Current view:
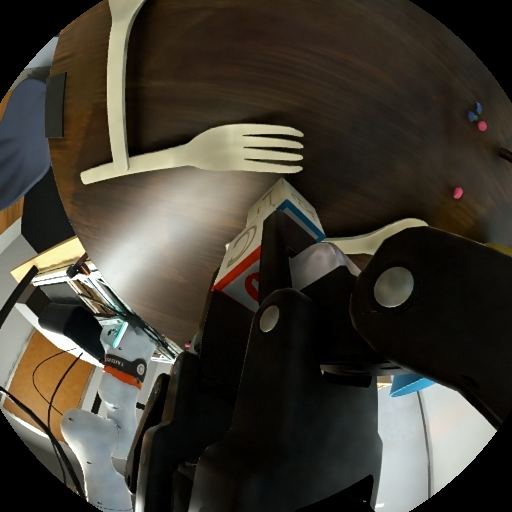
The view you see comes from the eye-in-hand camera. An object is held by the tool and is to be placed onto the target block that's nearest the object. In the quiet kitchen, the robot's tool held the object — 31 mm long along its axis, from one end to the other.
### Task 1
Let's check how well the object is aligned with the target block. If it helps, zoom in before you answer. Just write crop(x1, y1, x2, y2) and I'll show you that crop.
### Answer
crop(180, 130, 380, 330)
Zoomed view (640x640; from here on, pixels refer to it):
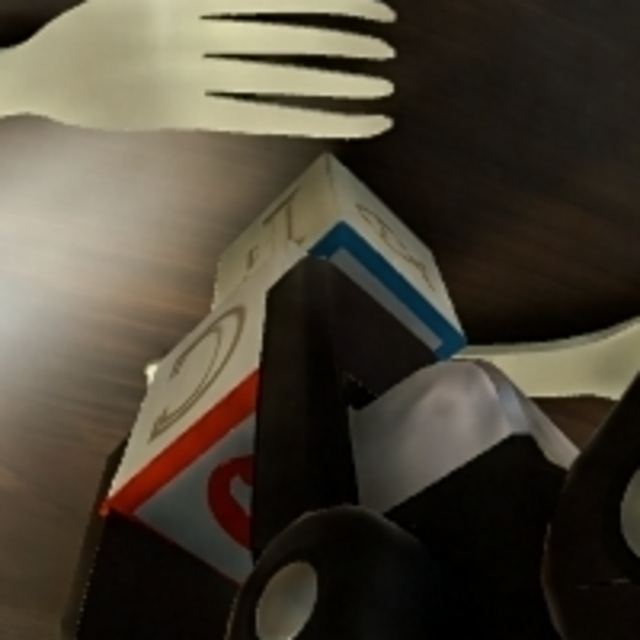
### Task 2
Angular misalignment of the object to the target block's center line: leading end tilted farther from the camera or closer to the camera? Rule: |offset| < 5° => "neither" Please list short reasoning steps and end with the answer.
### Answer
If it were straight, the object would be seen about 37° from end-on
It's seen about 34° from end-on
Its tail end leans 37 - 34 = 3° closer to the camera, so its leading end points farther from the camera
Final answer: neither
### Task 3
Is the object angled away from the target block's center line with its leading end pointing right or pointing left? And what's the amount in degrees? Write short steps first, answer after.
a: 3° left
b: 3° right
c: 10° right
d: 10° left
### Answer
Leading end at (295, 369)
10 mm back along its center line: (290, 411)
If it were straight, that would be at (294, 415)
The difference has a component of 3.7 px left
At about 7.58 px/mm, that's 3.7 / 7.58 = 0.5 mm
Its tail end leans asin(0.5 / 10) = 3° that way, so its leading end points right
Final answer: b
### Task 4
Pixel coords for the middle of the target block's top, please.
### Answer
(338, 348)
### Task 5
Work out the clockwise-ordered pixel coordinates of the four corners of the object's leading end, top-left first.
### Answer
(156, 364), (289, 235), (437, 375), (298, 474)
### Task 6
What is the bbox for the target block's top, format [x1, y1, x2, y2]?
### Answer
[200, 220, 474, 448]
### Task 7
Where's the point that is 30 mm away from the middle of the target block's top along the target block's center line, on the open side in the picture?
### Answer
(348, 504)
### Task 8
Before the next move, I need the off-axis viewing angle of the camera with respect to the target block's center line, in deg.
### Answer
36
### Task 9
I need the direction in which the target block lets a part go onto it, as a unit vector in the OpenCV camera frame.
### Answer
[0.07, -0.65, 0.76]
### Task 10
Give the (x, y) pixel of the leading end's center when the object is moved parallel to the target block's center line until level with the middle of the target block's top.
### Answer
(295, 355)
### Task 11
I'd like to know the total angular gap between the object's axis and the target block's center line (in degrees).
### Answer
5
